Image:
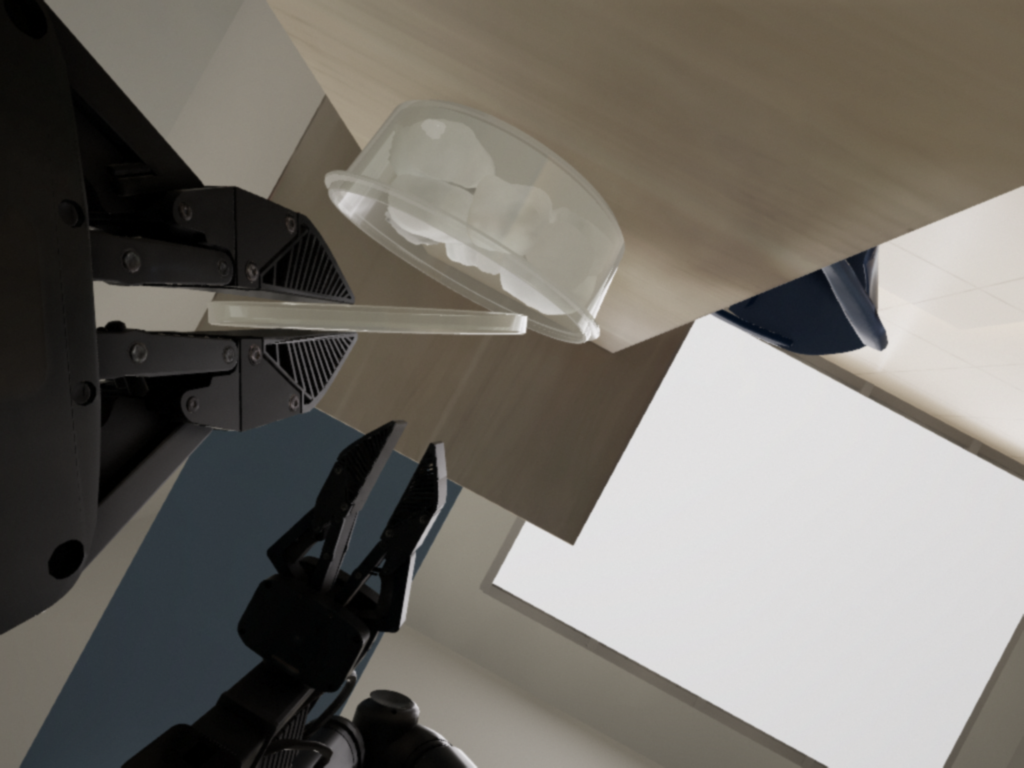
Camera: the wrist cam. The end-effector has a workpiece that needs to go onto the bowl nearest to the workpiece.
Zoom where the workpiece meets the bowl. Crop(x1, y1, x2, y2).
crop(210, 30, 800, 620)
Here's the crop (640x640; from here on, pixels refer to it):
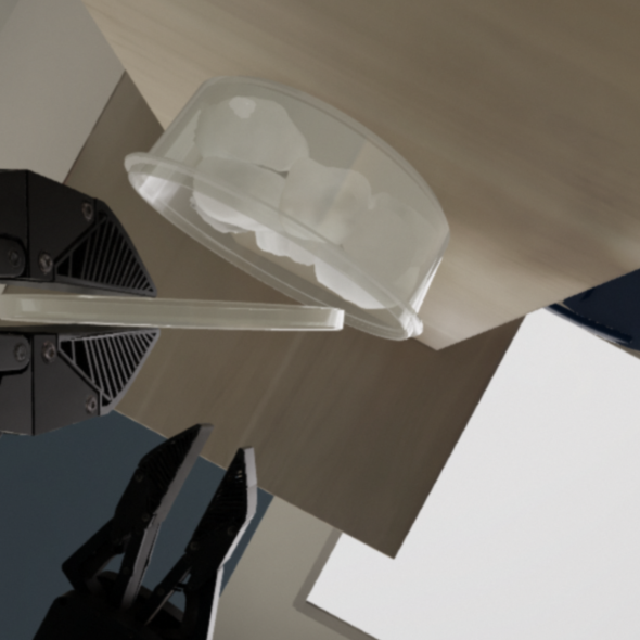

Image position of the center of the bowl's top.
[272, 266]

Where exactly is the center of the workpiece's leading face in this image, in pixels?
[184, 303]

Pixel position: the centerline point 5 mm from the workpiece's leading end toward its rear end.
[184, 314]

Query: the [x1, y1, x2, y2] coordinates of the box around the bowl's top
[127, 171, 409, 341]

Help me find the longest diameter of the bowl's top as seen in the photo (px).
326

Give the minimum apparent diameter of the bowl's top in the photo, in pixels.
51

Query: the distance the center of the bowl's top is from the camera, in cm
26.3 cm

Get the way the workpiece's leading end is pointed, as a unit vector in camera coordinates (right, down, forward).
[0.04, -0.99, -0.12]

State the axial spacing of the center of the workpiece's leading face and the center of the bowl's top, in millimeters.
35.9

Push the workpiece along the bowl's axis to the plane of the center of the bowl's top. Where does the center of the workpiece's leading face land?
[219, 238]

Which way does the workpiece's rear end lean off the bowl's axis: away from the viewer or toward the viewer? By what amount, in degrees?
1° away

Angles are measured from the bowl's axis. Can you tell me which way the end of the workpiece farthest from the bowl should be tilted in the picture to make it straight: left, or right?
Left

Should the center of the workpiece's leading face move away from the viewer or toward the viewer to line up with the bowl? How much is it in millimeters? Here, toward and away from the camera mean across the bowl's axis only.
Hard to tell from this view: probably between 15.0 mm toward and 1.0 mm toward. A closer look or another angle would help.

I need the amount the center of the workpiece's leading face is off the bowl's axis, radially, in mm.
29.8
